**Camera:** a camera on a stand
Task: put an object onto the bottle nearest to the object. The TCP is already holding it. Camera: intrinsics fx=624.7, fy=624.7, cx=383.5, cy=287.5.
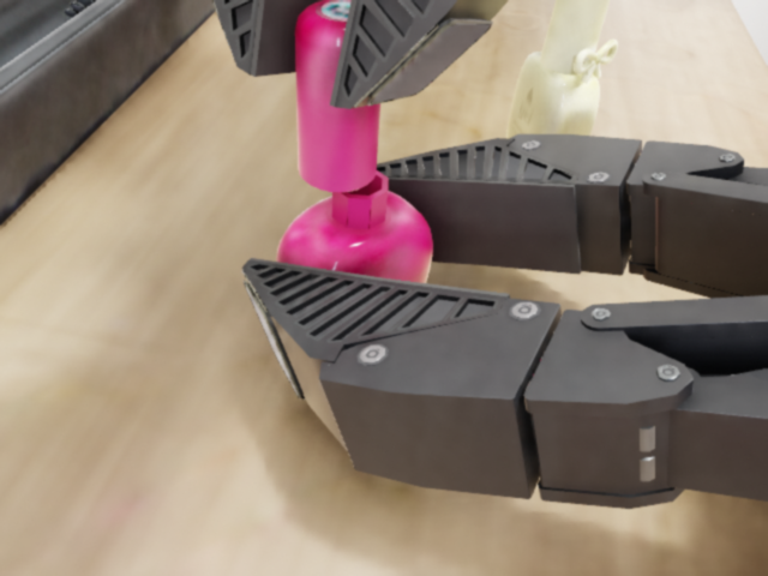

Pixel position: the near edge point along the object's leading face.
(336, 194)
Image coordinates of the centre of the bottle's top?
(361, 182)
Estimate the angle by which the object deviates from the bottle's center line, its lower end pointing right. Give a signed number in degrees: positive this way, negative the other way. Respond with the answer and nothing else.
0
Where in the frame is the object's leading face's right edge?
(376, 172)
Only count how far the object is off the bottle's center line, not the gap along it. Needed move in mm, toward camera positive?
1.8 mm
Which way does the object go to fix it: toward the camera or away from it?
Toward the camera, 1.8 mm.
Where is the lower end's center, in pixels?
(337, 170)
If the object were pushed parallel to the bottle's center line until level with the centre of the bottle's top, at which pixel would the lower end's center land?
(337, 176)
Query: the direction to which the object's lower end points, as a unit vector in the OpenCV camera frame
[-0.07, 0.70, 0.71]
